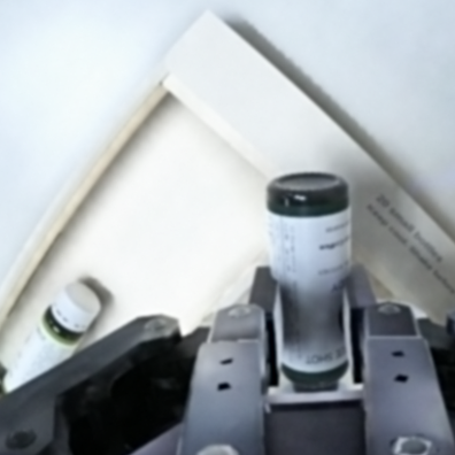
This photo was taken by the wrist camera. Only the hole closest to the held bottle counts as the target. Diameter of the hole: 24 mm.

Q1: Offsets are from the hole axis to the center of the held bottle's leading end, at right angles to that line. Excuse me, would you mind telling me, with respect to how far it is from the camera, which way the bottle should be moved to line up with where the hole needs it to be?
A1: Farther from the camera
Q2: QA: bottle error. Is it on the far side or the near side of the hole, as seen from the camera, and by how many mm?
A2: Near side, 2 mm
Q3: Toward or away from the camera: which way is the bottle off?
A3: Toward the camera
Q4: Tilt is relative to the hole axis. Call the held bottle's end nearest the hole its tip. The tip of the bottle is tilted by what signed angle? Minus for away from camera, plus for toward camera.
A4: -7°
